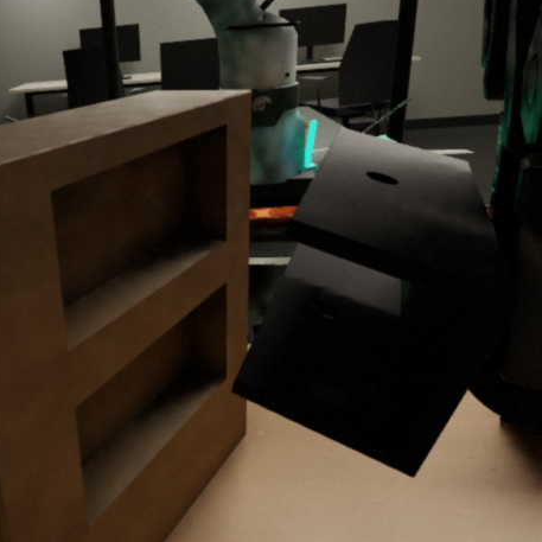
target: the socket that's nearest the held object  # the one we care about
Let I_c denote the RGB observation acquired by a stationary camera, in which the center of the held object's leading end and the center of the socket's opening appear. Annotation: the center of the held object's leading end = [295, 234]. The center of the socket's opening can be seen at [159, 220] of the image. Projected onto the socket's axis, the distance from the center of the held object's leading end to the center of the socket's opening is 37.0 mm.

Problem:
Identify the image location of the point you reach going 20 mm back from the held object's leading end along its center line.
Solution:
[392, 265]
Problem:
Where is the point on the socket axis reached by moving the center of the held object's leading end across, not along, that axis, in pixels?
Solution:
[295, 245]
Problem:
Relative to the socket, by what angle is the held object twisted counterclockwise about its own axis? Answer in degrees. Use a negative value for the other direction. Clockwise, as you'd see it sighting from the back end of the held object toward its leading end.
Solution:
-1
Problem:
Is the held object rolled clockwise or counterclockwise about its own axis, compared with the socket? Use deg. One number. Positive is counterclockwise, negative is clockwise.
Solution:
-1
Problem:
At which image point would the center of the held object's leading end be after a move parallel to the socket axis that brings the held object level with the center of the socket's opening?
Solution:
[158, 211]
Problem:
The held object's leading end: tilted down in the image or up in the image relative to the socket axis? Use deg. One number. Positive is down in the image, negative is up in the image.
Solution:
-9
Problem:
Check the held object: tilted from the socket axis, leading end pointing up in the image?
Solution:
Yes
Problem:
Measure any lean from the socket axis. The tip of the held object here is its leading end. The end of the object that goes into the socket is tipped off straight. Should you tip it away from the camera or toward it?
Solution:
away
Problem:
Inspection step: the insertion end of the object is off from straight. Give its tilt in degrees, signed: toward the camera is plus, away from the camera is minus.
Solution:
16°
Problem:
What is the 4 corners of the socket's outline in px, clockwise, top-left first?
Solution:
[49, 187], [226, 123], [226, 241], [68, 351]
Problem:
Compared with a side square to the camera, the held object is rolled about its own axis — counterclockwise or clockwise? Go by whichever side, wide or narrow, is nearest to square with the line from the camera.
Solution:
Counterclockwise
